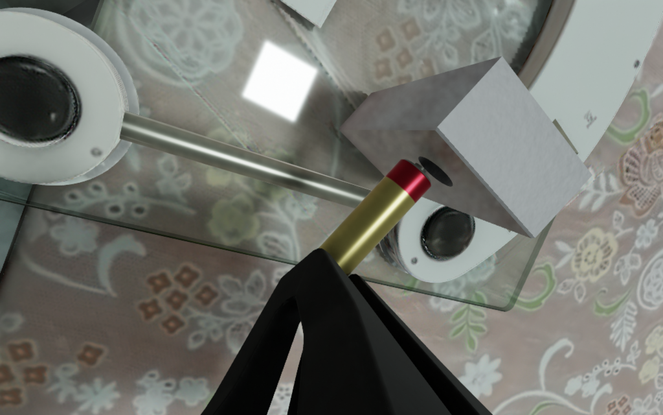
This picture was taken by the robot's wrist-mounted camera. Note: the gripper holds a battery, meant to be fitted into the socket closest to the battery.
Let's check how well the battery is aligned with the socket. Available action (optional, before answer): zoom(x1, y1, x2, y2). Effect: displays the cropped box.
zoom(270, 80, 480, 290)
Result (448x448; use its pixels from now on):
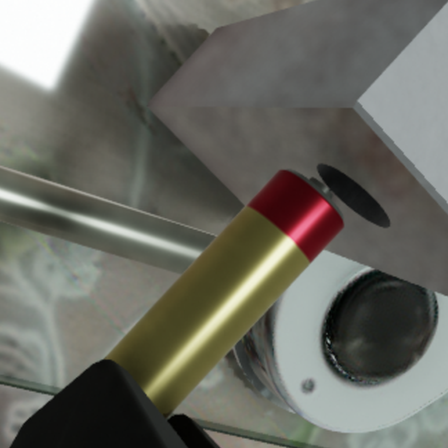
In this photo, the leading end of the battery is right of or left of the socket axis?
left
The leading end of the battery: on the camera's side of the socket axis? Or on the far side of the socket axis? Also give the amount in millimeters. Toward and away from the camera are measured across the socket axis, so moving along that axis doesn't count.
4.6 mm to the camera's side
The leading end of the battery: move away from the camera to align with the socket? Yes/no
yes
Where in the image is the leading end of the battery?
x=321, y=187
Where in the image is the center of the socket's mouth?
x=353, y=195
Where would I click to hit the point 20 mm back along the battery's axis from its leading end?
x=206, y=310
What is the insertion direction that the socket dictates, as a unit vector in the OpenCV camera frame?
[0.68, -0.74, 0.01]
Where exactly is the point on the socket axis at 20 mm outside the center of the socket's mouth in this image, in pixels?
x=243, y=315
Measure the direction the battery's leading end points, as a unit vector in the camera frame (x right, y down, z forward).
[0.68, -0.73, -0.01]
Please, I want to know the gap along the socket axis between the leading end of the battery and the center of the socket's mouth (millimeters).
2.8
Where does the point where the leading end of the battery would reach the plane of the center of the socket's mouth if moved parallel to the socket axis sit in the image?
x=337, y=169
